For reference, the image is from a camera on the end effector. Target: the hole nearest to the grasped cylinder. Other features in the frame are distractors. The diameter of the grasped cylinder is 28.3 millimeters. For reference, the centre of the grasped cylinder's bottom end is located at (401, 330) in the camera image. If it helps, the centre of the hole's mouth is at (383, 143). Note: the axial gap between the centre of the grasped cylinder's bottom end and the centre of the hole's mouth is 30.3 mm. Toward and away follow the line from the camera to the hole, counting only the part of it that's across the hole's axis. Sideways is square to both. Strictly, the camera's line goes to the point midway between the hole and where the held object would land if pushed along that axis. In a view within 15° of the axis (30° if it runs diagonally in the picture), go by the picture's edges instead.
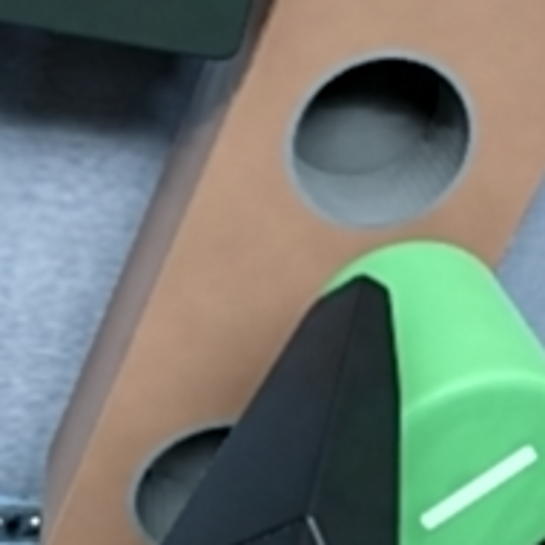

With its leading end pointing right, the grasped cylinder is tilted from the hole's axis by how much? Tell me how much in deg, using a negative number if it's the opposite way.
-1.2
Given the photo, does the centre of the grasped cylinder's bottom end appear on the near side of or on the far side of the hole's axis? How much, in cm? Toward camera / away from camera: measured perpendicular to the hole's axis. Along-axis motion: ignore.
0.95 cm to the far side
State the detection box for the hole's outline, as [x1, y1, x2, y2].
[292, 57, 469, 224]
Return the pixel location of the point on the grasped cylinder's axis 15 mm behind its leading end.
(438, 404)
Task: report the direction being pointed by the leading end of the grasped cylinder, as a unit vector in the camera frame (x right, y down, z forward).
[-0.28, -0.36, 0.89]
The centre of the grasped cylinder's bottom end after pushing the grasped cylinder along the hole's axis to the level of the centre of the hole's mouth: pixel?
(350, 217)
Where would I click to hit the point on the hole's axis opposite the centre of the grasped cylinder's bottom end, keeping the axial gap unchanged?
(442, 243)
